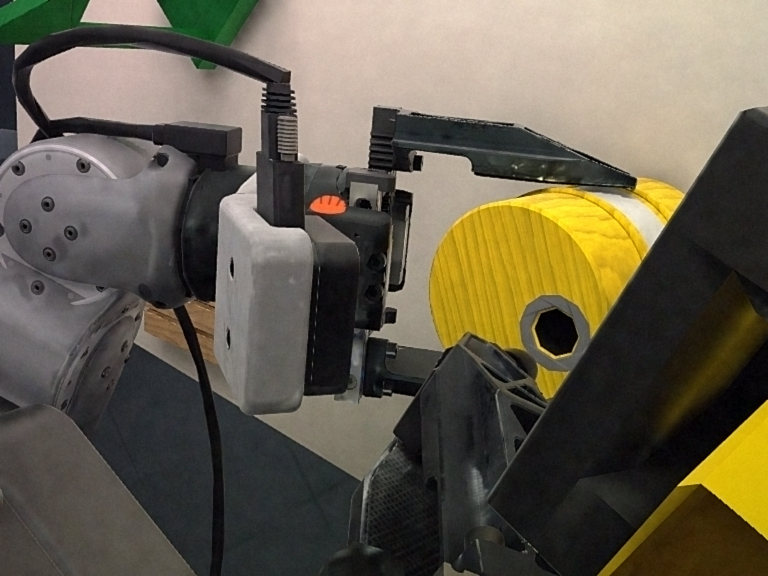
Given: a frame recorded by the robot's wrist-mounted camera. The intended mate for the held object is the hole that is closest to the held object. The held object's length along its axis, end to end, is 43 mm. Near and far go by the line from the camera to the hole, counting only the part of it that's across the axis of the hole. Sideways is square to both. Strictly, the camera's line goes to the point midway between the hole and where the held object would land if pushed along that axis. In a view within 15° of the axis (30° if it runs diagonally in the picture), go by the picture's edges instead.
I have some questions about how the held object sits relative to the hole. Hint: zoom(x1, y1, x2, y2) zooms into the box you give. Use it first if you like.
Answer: zoom(480, 280, 700, 500)
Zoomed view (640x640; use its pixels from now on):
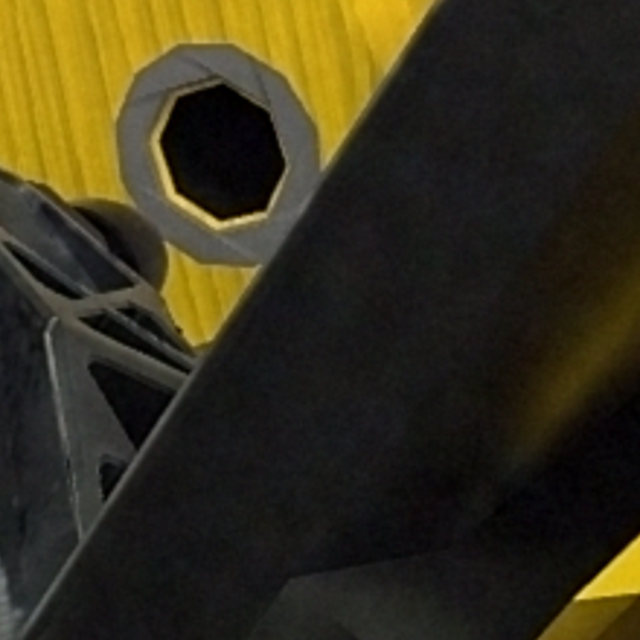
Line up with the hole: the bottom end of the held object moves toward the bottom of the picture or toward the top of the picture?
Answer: Up
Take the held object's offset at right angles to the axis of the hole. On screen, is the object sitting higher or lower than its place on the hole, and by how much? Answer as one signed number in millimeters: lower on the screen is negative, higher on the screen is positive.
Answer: -4.4 mm
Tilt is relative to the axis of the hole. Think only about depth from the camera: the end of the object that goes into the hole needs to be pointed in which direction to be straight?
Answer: Toward the camera
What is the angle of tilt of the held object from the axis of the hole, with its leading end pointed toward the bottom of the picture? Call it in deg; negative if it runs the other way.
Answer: 0
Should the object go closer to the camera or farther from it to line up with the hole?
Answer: Farther
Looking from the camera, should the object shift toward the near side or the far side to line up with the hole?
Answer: Far side
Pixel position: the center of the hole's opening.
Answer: [216, 155]
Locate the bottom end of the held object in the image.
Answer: [119, 255]
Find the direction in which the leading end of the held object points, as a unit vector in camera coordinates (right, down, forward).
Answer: [0.60, -0.15, 0.78]
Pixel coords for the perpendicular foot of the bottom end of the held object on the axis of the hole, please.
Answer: [47, 232]
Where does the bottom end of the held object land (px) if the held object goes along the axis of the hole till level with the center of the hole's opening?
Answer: [284, 174]
